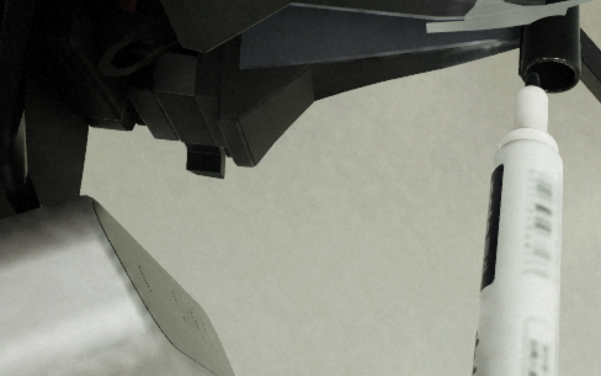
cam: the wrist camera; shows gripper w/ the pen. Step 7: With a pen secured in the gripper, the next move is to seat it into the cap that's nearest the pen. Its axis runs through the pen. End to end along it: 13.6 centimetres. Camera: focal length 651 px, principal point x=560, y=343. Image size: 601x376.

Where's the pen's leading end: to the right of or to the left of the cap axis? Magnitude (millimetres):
left, 4.1 mm

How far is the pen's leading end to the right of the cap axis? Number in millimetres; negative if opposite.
-4.1

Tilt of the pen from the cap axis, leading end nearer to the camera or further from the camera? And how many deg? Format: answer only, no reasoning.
further, 15.4°

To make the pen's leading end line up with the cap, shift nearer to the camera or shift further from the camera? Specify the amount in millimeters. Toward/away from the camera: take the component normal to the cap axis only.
further, 4.4 mm
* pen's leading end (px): x=533, y=74
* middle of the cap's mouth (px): x=550, y=77
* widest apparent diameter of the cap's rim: 49 px
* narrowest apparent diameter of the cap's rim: 29 px
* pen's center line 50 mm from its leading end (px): x=522, y=255
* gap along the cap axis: 2.3 mm
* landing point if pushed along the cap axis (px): x=533, y=64
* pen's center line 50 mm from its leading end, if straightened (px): x=526, y=283
